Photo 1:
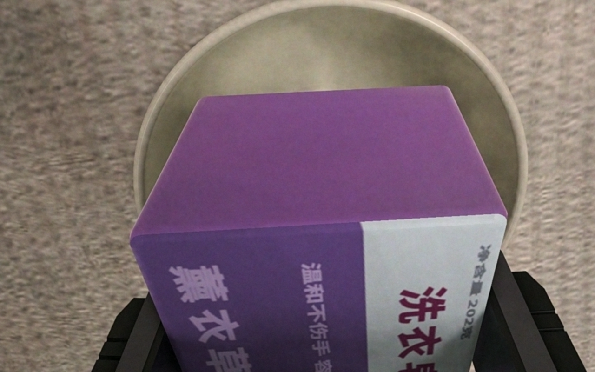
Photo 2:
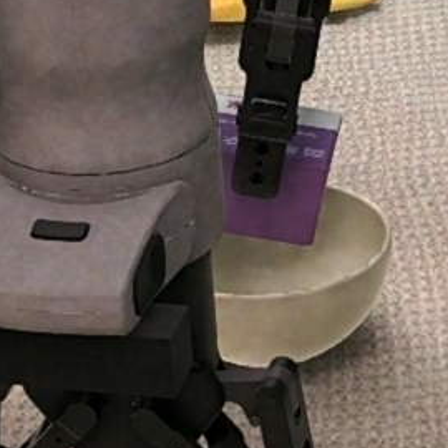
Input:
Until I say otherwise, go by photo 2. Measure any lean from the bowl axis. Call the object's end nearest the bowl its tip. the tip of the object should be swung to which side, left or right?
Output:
right
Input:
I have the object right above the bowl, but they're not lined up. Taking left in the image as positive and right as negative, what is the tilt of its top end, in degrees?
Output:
-12.3°
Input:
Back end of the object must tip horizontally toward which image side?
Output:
Left
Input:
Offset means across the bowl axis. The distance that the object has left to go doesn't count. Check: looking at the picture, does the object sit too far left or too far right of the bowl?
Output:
Too far left
